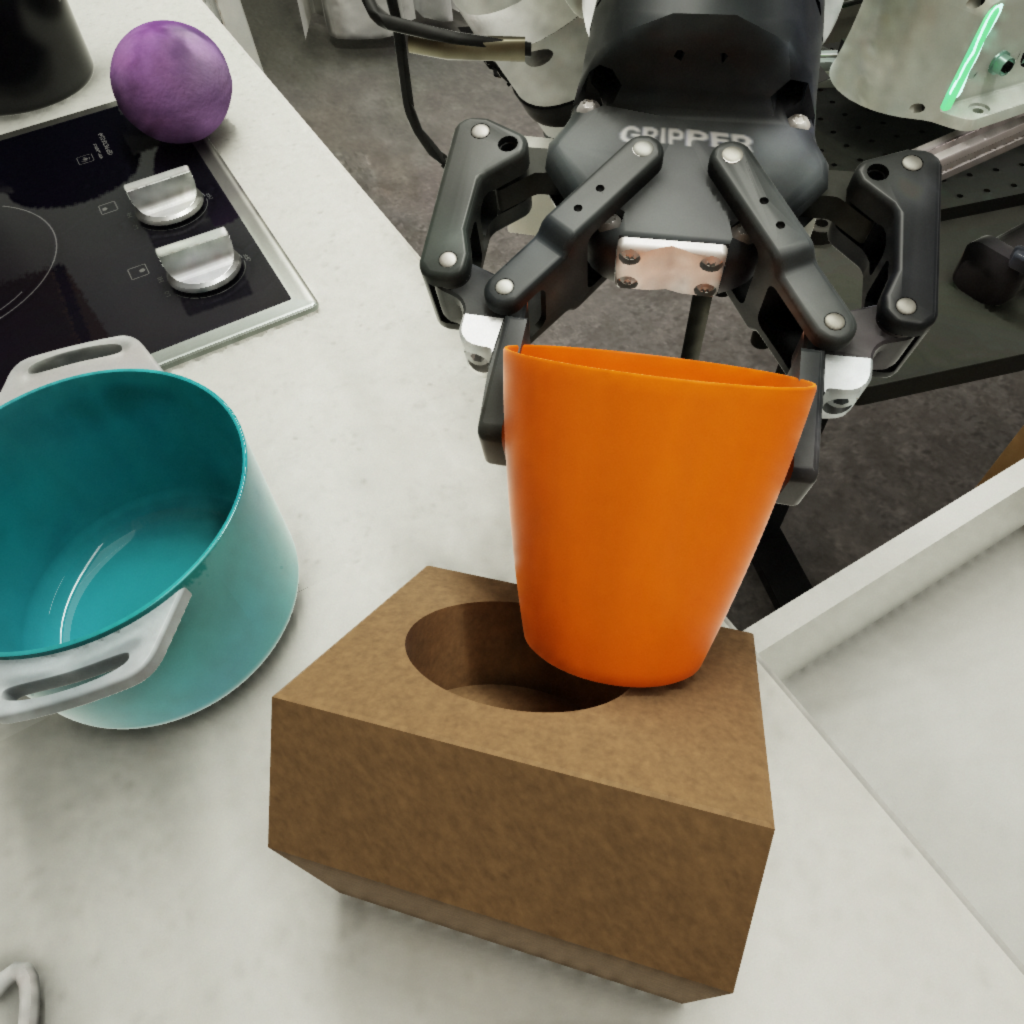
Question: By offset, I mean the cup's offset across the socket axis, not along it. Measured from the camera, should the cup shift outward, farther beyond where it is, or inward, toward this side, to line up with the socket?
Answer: Inward
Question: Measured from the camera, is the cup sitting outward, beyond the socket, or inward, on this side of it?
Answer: Outward
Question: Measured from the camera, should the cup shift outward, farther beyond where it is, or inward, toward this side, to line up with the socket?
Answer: Inward
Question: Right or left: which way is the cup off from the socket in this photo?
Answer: It's off to the right.
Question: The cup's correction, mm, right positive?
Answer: -24.8 mm
